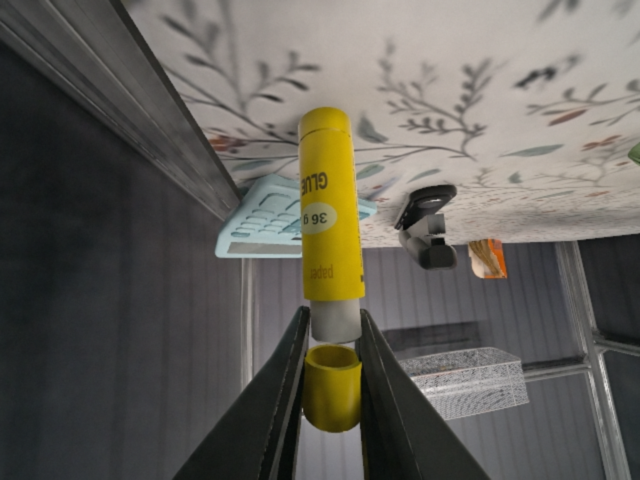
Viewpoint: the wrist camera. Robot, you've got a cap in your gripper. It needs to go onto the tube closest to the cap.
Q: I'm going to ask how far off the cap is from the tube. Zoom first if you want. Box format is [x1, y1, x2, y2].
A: [240, 280, 410, 450]
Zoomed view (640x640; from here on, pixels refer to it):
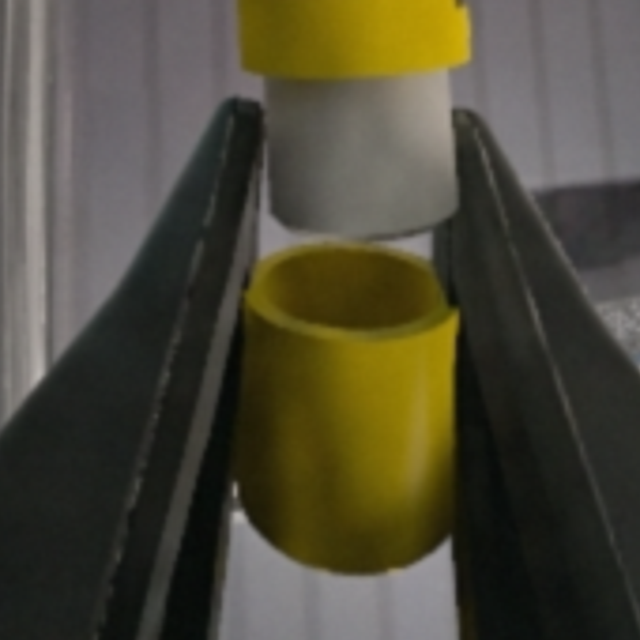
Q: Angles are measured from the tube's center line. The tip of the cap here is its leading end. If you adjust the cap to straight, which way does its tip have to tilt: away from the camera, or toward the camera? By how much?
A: Away from the camera, 1.9 degrees
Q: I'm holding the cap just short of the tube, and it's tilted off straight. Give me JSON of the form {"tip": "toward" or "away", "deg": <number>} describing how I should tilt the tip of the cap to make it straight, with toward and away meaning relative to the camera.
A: {"tip": "away", "deg": 1.9}
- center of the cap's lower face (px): (350, 284)
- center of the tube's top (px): (363, 212)
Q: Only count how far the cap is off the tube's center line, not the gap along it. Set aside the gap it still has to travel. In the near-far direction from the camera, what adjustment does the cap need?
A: Move it nearer the camera.
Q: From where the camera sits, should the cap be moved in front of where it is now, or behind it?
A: in front
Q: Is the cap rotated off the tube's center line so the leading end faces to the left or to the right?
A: right
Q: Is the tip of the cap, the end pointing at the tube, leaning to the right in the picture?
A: Yes
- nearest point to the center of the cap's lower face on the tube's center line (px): (370, 335)
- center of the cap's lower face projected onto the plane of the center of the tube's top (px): (345, 179)
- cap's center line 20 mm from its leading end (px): (349, 468)
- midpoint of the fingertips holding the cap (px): (352, 147)
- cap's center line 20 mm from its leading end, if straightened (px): (361, 472)
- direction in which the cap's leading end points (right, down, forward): [0.02, -0.99, 0.11]
